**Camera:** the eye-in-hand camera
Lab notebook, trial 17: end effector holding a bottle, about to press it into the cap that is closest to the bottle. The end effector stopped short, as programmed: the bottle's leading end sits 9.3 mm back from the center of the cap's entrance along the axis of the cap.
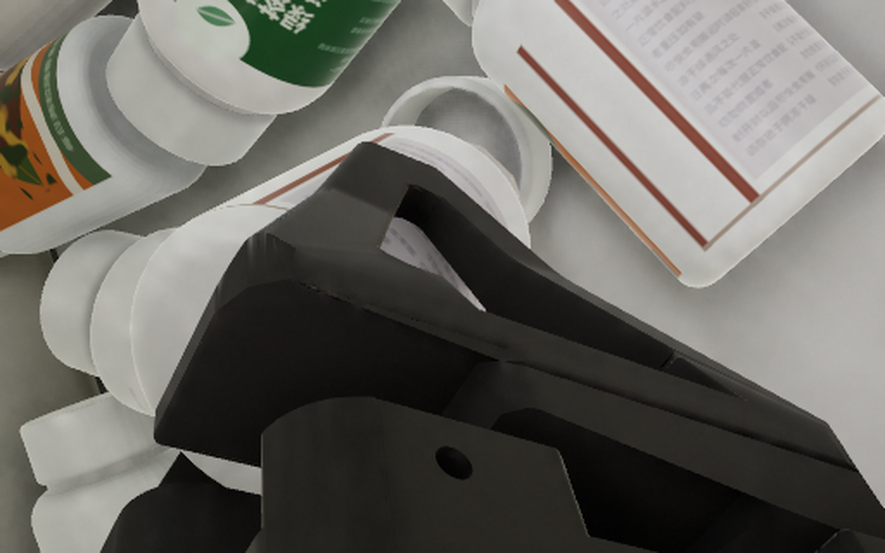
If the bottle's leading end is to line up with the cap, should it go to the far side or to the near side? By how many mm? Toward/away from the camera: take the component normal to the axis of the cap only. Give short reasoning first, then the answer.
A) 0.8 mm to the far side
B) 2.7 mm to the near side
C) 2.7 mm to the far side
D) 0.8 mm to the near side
Leading end at (449, 214), cap at (447, 167)
Gap along the axis ≈ 9.3 mm
Pushed straight in, it lands at (468, 209)
Its miss has a component of 10.7 px to the near side
Scale that way ≈ 3.95 px/mm
Offset = 10.7 / 3.95 = 2.7 mm
Answer: C
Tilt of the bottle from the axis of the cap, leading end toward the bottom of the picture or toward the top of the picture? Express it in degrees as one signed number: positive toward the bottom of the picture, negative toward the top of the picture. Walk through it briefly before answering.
Leading end at (449, 214)
20 mm back along its center line: (415, 243)
If it were straight, that would be at (402, 229)
The difference has a component of 17.1 px toward the bottom of the picture
At about 5.09 px/mm, that's 17.1 / 5.09 = 3.4 mm
Its rear end leans asin(3.4 / 20) = 10° that way, so its leading end points toward the top of the picture
Answer: -10
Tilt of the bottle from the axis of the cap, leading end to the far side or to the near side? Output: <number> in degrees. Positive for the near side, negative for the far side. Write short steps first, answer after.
Leading end at (449, 214)
20 mm back along its center line: (415, 243)
If it were straight, that would be at (402, 229)
The difference has a component of 8.5 px to the near side
At about 4.34 px/mm, that's 8.5 / 4.34 = 2.0 mm
Its rear end leans asin(2.0 / 20) = 6° that way, so its leading end points to the far side
Answer: -6
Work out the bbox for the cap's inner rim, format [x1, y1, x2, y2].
[379, 86, 520, 245]
